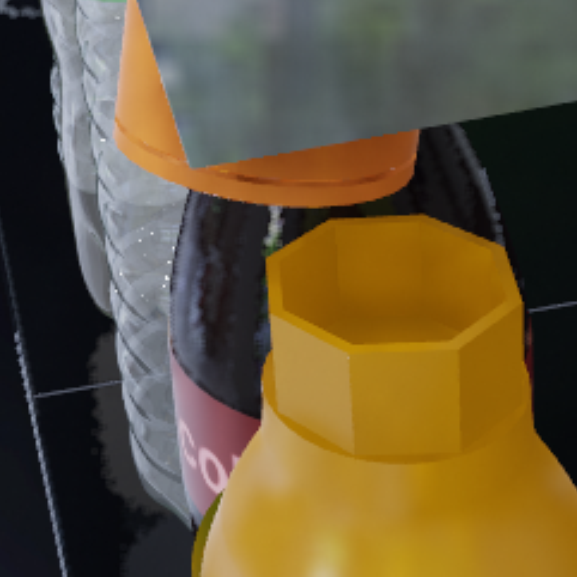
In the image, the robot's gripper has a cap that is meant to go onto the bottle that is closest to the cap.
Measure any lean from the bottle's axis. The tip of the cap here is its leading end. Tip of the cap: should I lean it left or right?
Right.
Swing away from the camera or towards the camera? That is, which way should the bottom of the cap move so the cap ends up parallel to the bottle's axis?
Away
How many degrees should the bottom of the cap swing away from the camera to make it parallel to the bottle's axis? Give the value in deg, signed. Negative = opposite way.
8
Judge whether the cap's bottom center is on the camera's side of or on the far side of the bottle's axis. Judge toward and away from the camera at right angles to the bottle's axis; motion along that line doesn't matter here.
Far side
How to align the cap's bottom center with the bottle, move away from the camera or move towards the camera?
Towards
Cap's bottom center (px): (260,150)
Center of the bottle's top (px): (388,279)
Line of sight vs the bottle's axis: 56 degrees
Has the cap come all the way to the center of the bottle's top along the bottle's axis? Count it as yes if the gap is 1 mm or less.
No
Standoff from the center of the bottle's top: 11.3 mm
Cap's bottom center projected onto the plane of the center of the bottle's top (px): (268,238)
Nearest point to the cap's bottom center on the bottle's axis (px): (384,186)
